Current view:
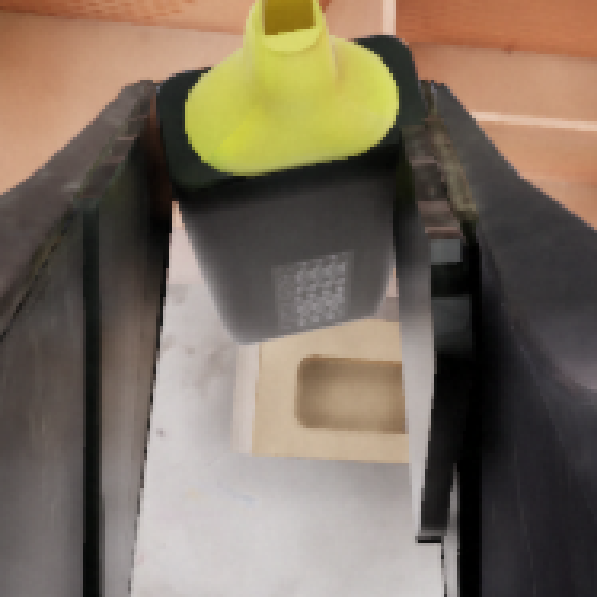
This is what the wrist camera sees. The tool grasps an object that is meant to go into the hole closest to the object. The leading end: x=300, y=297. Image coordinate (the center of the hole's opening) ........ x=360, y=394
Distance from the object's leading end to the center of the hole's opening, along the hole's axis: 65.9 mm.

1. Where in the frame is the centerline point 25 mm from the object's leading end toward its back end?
x=298, y=248
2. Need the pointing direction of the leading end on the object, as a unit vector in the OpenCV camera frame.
[-0.04, 0.47, 0.88]
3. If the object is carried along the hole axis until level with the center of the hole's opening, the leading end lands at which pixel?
x=244, y=327
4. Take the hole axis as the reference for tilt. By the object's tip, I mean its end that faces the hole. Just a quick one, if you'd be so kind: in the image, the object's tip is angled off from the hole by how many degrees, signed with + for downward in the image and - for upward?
+10°
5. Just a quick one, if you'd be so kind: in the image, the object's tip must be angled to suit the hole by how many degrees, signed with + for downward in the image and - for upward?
-10°
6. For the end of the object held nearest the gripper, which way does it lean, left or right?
left
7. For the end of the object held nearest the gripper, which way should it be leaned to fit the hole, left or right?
right
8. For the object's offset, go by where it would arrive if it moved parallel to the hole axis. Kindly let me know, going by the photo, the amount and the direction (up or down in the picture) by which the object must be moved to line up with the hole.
Down, 13 mm
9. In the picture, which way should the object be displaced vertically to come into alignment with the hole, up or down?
Down
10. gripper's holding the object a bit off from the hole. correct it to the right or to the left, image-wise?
to the right
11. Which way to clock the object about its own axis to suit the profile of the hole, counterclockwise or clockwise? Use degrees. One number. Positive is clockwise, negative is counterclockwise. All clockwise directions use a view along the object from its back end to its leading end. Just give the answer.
15
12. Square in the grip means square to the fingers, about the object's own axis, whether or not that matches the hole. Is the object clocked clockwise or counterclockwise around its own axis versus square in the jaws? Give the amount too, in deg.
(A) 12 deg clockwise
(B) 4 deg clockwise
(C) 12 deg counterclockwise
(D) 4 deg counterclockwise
C
